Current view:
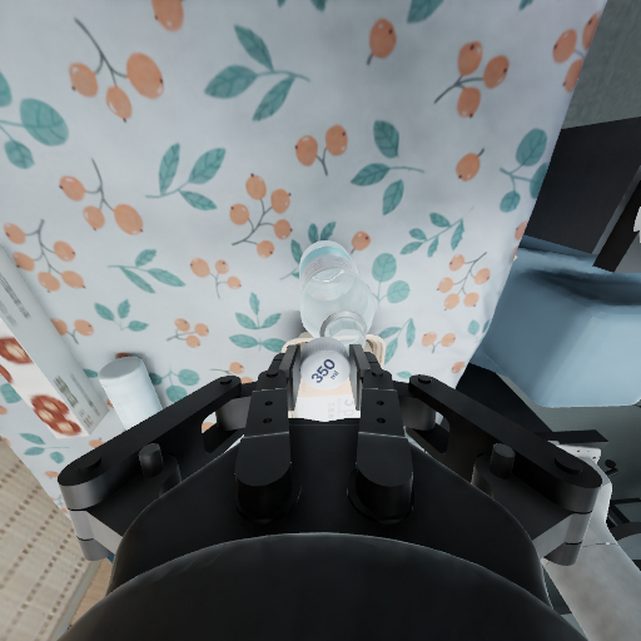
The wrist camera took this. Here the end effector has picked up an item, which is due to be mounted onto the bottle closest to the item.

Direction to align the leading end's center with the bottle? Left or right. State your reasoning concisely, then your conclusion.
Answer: Leading end at (324, 356), bottle at (347, 344)
Gap along the axis ≈ 3.0 mm
Pushed straight on, it lands at (323, 353)
Its miss has a component of 24.7 px left
Scale that way ≈ 1.59 px/mm
Offset = 24.7 / 1.59 = 15.5 mm
Answer: right

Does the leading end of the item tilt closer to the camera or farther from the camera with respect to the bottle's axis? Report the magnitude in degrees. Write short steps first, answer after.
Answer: If it were straight, the item would be seen about 38° from end-on
It's seen about 37° from end-on
Its tail end leans 38 - 37 = 1° closer to the camera, so its leading end points farther from the camera
Answer: 1° farther

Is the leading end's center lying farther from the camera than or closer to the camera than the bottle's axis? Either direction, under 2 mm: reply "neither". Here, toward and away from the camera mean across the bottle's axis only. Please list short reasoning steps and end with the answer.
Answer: Leading end at (324, 356), bottle at (347, 344)
Gap along the axis ≈ 3.0 mm
Pushed straight on, it lands at (323, 353)
Its miss has a component of 4.1 px farther from the camera
Scale that way ≈ 1.28 px/mm
Offset = 4.1 / 1.28 = 3.2 mm
Answer: farther
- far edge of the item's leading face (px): (328, 374)
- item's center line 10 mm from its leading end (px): (325, 366)
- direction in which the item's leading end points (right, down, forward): [-0.04, -0.48, 0.88]
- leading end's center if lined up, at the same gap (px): (347, 347)
